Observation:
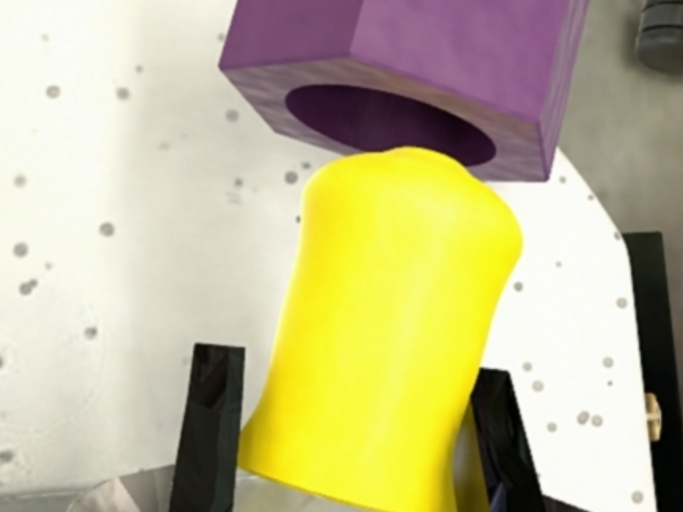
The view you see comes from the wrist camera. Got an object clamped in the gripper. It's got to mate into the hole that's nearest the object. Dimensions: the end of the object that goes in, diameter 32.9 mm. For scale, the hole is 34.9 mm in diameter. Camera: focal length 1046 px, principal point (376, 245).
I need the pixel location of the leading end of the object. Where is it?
(430, 154)
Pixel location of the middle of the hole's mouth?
(389, 128)
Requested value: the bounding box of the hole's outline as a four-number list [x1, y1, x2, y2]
[285, 84, 495, 167]
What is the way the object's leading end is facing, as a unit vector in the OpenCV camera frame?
[0.26, -0.96, 0.12]
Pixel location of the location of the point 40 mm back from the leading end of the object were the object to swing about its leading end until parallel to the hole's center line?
(362, 423)
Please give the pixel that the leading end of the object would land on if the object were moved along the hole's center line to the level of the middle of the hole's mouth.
(440, 112)
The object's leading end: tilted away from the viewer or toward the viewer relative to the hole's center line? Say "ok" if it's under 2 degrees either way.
toward
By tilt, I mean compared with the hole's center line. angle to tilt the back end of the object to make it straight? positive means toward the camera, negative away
+4°
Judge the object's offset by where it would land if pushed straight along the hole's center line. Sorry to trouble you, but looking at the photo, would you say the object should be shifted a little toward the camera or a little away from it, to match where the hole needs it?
away
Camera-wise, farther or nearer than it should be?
Nearer
